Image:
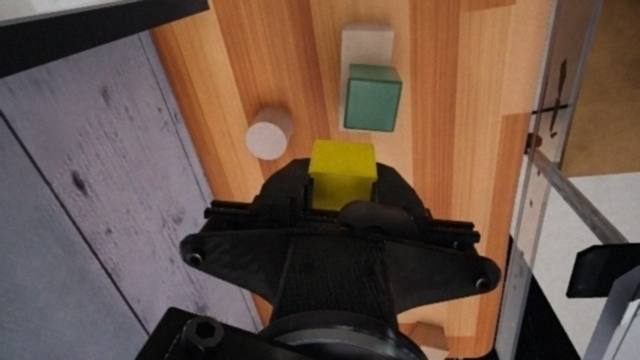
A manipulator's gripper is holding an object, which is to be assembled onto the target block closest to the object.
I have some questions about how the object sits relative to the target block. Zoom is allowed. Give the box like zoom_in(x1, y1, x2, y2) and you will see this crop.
zoom_in(210, 0, 420, 210)
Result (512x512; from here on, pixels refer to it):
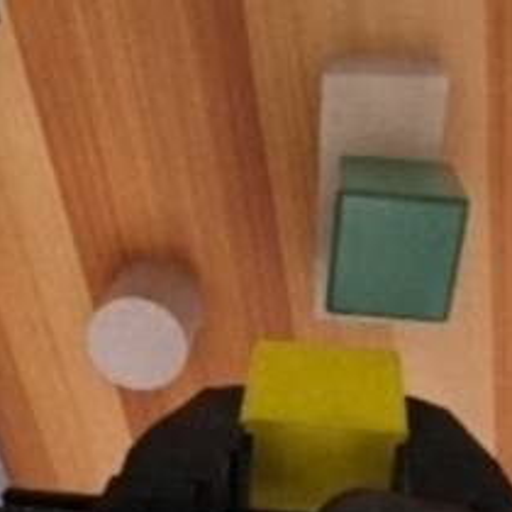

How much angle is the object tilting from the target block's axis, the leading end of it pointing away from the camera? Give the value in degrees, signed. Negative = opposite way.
-1

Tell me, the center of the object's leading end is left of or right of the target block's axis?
left

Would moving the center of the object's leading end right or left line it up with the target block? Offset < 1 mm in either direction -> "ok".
right

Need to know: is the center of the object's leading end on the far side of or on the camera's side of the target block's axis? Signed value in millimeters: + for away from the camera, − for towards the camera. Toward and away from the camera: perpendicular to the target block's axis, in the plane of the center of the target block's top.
20.8

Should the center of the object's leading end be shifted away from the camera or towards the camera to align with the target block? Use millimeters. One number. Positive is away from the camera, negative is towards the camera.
-20.8

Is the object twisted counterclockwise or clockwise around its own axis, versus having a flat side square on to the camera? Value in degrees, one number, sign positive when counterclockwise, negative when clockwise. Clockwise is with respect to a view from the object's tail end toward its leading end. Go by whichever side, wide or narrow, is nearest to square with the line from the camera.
-2

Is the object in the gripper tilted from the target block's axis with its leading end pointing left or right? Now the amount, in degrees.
0°

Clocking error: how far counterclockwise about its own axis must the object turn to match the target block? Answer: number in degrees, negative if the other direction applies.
0
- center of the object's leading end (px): (322, 403)
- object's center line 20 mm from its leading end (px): (319, 458)
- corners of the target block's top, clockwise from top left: (336, 189), (472, 200), (449, 325), (324, 315)
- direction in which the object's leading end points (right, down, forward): [0.08, -0.55, 0.83]
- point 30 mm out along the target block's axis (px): (400, 317)
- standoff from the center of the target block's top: 25.5 mm
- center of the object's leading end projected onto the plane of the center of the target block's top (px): (326, 348)
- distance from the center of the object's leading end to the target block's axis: 25.9 mm
